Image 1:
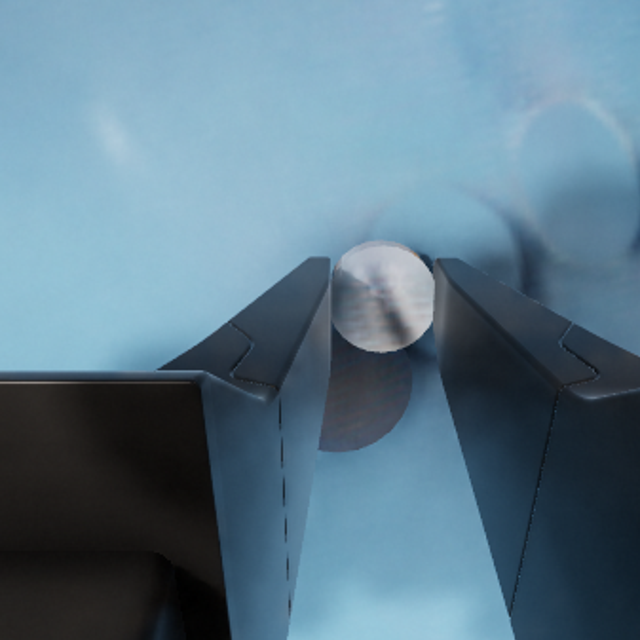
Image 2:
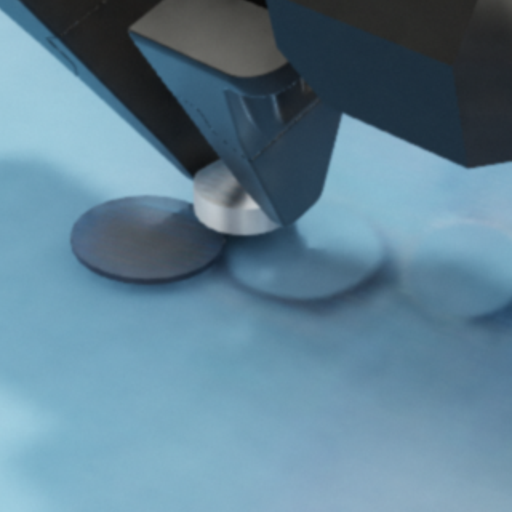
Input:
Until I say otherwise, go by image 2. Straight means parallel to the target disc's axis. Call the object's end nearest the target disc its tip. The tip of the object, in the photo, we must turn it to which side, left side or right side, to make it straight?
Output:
left

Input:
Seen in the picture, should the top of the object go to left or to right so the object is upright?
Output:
right

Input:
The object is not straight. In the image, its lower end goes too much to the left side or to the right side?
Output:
right

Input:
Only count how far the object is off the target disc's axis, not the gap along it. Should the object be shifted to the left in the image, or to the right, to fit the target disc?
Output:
It should be shifted to the left.

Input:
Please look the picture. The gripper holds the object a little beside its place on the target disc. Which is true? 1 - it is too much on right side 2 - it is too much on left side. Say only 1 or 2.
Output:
1

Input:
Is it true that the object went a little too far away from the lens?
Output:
Yes

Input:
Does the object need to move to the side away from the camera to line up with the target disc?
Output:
No

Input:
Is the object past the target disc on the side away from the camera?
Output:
Yes
